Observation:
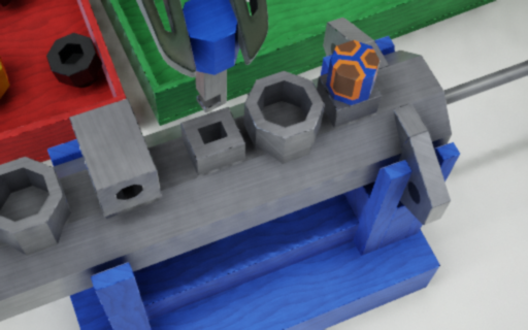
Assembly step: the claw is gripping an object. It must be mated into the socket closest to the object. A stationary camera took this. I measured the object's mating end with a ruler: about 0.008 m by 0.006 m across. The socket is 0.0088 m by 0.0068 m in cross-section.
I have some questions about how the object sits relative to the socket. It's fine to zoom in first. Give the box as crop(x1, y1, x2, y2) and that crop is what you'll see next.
crop(130, 20, 290, 180)
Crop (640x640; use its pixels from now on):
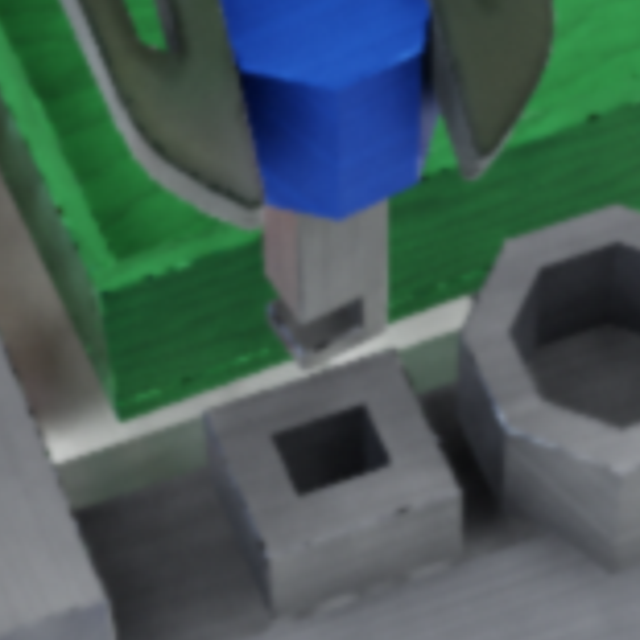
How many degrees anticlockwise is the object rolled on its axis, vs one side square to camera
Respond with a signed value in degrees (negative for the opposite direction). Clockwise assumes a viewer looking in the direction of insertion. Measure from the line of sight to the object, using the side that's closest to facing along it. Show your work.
Across its lower end, its midline runs from [284, 347] to [370, 305]
Square to the camera, that would run from [277, 327] to [377, 325]
So it's rolled about 29° anticlockwise
=> +29
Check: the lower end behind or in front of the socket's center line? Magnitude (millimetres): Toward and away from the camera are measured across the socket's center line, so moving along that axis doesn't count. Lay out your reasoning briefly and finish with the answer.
Lower end at [327, 326], socket at [331, 449]
Gap along the axis ≈ 20.8 mm
Pushed straight in, it lands at [332, 456]
Its miss has a component of 7.2 px toward the viewer
Scale that way ≈ 9.95 px/mm
Offset = 7.2 / 9.95 = 0.7 mm
=> 0.7 mm in front
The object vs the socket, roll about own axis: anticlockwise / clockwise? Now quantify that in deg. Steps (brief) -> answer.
Across its lower end, its midline runs from [284, 347] to [370, 305]
Matched to the socket, that would run from [280, 341] to [373, 311]
So it's rolled about 9° anticlockwise
=> 9 degrees anticlockwise
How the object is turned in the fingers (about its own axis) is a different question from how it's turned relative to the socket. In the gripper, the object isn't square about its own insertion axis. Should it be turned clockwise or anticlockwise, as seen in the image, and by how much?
clockwise, 15°
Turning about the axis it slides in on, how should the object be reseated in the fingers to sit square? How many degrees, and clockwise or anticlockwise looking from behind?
15 degrees clockwise
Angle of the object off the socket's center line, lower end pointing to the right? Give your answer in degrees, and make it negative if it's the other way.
-1
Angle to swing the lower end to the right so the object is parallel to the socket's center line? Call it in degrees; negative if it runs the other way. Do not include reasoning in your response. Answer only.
+1
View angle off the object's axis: 34 degrees
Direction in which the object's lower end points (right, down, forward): [-0.05, 0.48, 0.87]
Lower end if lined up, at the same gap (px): [326, 319]
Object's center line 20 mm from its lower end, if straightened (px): [321, 182]
